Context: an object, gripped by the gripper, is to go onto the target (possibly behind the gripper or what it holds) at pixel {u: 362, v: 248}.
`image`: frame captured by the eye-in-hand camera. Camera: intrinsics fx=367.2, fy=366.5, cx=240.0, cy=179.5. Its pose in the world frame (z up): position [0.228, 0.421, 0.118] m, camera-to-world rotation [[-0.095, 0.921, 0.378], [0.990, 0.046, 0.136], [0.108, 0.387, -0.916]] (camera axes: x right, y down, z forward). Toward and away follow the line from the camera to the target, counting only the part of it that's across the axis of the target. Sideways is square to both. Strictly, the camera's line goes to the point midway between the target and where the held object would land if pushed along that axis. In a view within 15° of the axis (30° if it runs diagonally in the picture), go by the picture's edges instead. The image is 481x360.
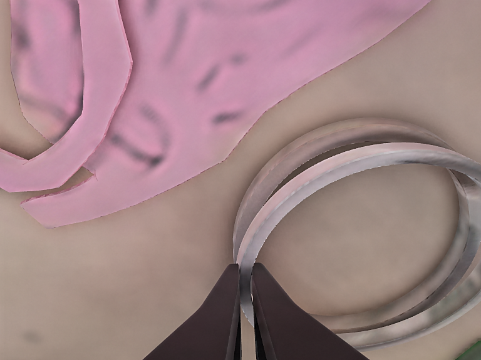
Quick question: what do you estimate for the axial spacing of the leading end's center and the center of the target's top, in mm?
7.0 mm
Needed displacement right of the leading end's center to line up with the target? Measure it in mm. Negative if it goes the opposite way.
1.3
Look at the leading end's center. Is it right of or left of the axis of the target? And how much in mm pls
left, 1.3 mm
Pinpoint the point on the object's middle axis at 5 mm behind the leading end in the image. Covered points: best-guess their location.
(371, 271)
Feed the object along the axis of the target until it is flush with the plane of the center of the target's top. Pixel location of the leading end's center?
(357, 248)
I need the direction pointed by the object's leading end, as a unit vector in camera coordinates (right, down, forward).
[-0.06, -0.51, 0.86]
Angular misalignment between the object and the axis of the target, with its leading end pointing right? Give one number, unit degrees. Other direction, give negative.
7
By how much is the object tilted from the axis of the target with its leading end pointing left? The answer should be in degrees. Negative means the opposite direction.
-7
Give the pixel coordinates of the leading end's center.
(366, 260)
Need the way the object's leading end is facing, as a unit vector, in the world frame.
[-0.14, 0.04, -0.99]
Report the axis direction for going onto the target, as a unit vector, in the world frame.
[0.00, 0.00, -1.00]
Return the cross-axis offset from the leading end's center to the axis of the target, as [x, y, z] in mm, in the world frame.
[-0.2, 1.6, 0.0]
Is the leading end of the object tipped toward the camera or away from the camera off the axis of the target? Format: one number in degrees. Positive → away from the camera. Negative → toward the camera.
-5
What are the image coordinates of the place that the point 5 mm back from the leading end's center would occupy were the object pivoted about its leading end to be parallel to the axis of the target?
(373, 270)
